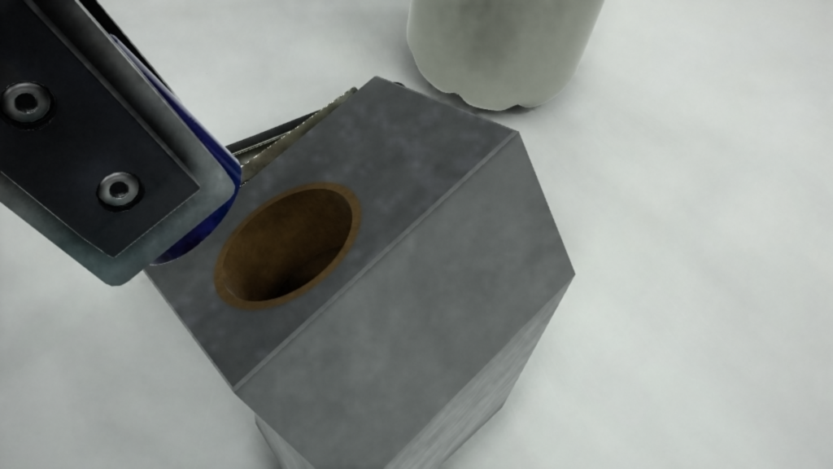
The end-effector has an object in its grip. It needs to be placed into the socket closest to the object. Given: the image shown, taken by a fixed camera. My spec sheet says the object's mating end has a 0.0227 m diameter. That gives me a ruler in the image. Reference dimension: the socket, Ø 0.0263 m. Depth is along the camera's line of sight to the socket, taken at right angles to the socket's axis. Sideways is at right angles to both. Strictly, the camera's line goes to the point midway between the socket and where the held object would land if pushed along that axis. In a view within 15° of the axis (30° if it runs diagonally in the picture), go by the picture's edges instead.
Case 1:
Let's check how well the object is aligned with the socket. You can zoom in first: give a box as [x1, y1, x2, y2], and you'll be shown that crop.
[20, 60, 380, 420]
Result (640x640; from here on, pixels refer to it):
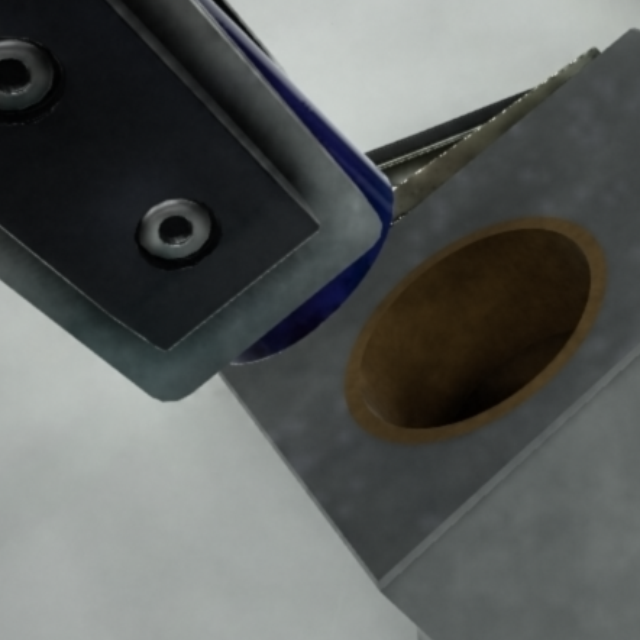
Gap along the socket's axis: 17.2 mm
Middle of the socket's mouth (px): (473, 322)
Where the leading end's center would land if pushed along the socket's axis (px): (402, 381)
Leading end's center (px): (298, 263)
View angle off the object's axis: 63°

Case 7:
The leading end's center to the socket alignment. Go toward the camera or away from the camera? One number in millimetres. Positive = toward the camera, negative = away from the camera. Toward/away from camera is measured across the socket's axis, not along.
-0.3

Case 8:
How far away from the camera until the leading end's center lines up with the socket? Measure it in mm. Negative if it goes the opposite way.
0.3
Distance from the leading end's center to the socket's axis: 9.0 mm
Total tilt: 8°
